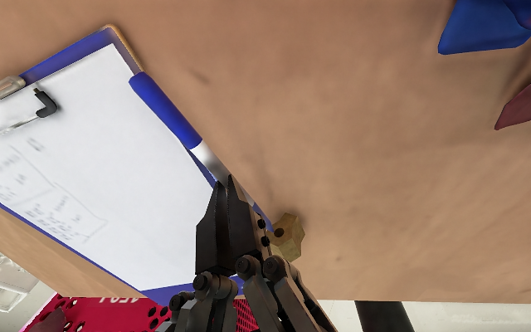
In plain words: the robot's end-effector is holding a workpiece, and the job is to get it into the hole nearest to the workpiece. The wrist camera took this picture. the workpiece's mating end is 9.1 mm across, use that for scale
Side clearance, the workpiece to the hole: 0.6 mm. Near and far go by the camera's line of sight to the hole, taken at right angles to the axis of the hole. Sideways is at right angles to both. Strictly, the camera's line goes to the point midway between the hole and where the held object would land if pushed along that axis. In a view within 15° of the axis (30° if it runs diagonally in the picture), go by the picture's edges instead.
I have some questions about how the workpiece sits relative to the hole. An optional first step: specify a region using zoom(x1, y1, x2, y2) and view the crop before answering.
zoom(230, 190, 330, 290)
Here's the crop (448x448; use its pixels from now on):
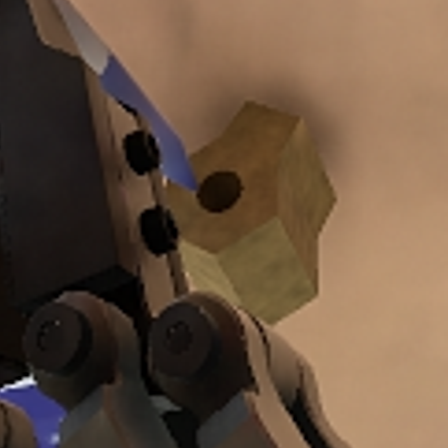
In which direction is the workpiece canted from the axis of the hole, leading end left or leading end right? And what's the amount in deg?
Right, 7 deg
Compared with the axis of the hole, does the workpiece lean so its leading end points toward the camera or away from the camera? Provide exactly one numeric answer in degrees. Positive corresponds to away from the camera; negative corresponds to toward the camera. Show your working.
If it were straight, the workpiece would be seen about 40° from end-on
It's seen about 37° from end-on
Its tail end leans 40 - 37 = 3° toward the camera, so its leading end points away from the camera
=> +3
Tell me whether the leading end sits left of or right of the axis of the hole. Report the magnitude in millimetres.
Left, 4.2 mm
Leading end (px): (195, 188)
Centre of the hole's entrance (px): (219, 191)
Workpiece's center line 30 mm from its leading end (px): (129, 113)
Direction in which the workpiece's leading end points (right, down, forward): [0.44, 0.66, 0.61]
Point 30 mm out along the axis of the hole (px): (170, 101)
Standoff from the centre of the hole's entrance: 5.7 mm
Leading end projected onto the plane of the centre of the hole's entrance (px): (204, 204)
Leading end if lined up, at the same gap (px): (210, 175)
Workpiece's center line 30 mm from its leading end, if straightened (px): (142, 96)
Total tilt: 8 deg
